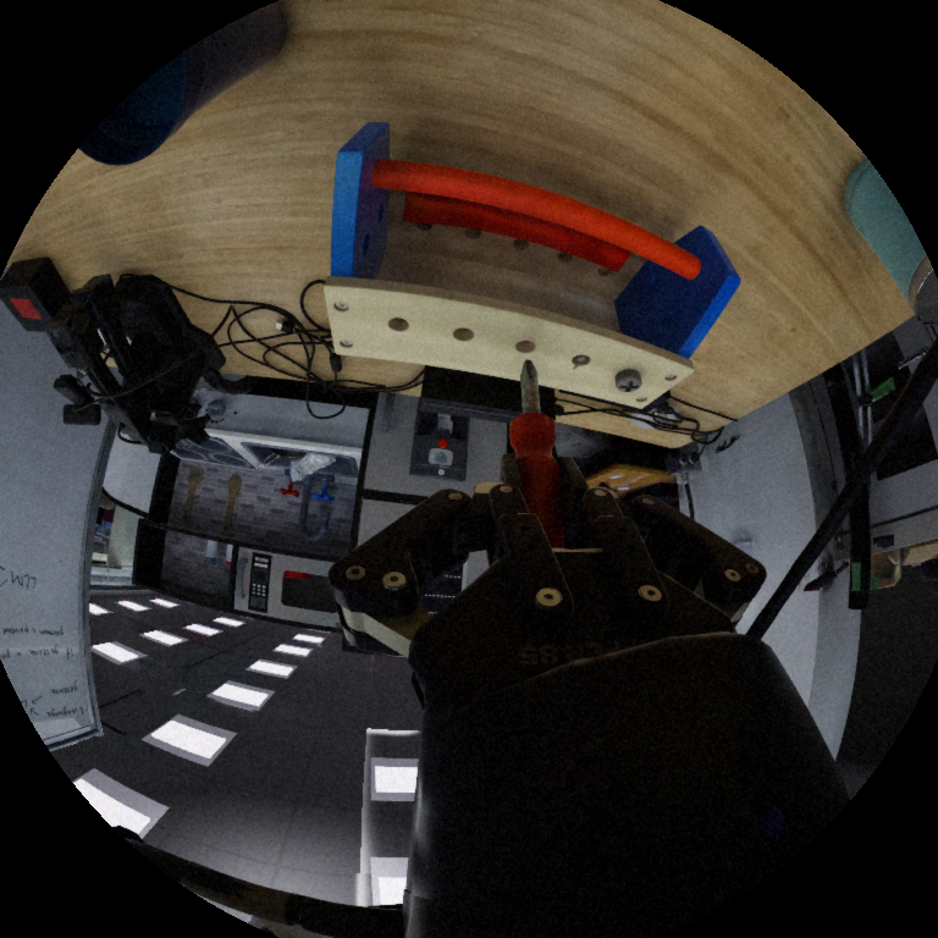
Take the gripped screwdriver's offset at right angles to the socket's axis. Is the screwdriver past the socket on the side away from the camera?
Yes

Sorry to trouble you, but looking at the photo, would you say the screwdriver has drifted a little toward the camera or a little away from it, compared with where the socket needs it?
away

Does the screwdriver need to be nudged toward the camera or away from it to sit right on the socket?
Toward it

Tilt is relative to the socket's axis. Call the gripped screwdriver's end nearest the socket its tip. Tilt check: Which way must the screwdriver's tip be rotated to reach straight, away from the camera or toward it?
The tip must be rotated 13° toward the camera.

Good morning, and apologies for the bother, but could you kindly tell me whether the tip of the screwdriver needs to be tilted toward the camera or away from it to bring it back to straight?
Toward

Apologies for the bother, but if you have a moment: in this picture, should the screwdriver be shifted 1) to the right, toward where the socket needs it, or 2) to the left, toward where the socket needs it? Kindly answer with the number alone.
2

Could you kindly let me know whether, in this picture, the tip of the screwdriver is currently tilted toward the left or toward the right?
The tip is tilted toward the left.

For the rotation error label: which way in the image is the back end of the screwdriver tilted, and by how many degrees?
Right, 2°

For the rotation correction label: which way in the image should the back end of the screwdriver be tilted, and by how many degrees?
Left, 2°
